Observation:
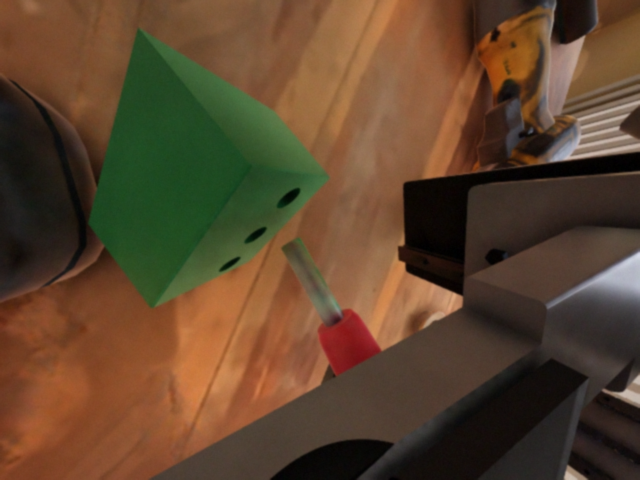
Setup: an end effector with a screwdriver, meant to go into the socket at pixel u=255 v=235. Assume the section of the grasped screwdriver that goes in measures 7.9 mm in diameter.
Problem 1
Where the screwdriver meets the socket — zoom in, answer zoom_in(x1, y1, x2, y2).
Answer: zoom_in(210, 170, 370, 330)
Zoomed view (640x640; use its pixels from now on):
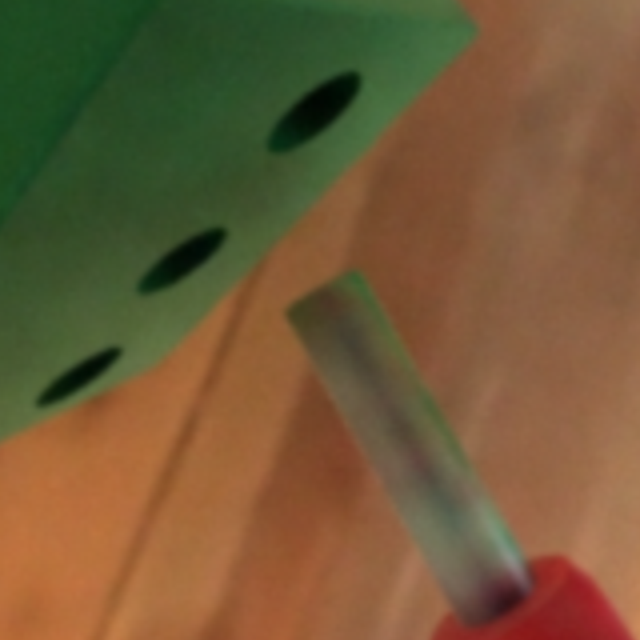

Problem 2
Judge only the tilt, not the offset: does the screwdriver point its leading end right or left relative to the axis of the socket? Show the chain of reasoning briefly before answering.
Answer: Leading end at [321, 291]
30 mm back along its center line: [492, 591]
If it were straight, that would be at [537, 558]
The difference has a component of 55.5 px left
At about 11.74 px/mm, that's 55.5 / 11.74 = 4.7 mm
Its back end leans asin(4.7 / 30) = 9° that way, so its leading end points right
Final answer: Right

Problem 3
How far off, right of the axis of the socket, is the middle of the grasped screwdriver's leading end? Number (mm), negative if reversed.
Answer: +7.7

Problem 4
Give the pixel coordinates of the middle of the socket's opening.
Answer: [183, 261]

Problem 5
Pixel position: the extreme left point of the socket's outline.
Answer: [138, 294]

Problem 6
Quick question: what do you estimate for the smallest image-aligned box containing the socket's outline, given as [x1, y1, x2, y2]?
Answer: [136, 227, 227, 294]

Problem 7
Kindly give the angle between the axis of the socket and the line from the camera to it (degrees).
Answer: 74°

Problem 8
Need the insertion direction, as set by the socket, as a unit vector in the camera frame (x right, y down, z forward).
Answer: [-0.63, -0.77, 0.06]

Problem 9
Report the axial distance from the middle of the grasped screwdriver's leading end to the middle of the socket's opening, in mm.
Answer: 9.7 mm

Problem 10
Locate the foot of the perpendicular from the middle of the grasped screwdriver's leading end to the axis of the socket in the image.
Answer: [251, 346]

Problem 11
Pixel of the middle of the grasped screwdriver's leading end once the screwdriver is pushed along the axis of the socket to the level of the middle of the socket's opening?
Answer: [253, 207]
